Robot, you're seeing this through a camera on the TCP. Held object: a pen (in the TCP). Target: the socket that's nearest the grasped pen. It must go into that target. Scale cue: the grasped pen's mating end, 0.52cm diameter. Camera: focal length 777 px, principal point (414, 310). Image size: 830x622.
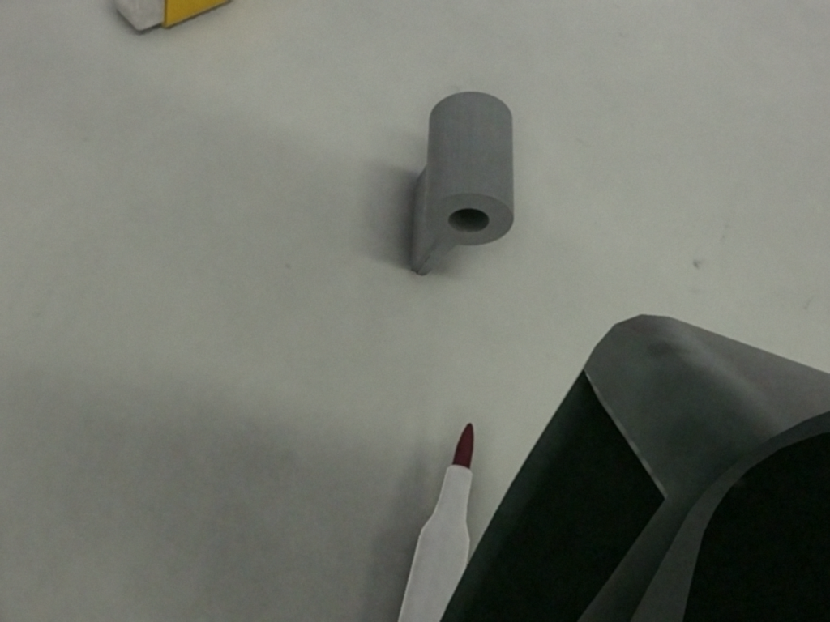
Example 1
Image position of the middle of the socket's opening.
(468, 220)
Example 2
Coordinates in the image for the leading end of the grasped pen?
(470, 422)
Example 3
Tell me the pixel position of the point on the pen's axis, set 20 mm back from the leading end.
(447, 528)
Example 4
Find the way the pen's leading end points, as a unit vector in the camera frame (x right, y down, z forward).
[0.24, -0.85, 0.46]
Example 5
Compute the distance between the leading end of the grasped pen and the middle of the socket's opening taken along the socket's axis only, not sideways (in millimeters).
39.0
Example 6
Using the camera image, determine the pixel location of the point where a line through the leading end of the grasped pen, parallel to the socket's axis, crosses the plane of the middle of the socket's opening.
(473, 248)
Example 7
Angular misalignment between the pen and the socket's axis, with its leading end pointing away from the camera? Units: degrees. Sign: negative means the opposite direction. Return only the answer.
-0.3
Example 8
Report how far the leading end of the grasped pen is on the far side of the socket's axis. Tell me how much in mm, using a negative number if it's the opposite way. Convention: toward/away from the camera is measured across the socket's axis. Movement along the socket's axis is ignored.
9.9
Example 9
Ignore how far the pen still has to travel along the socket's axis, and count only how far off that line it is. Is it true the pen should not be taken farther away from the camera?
Yes
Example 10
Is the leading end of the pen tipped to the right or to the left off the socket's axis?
right
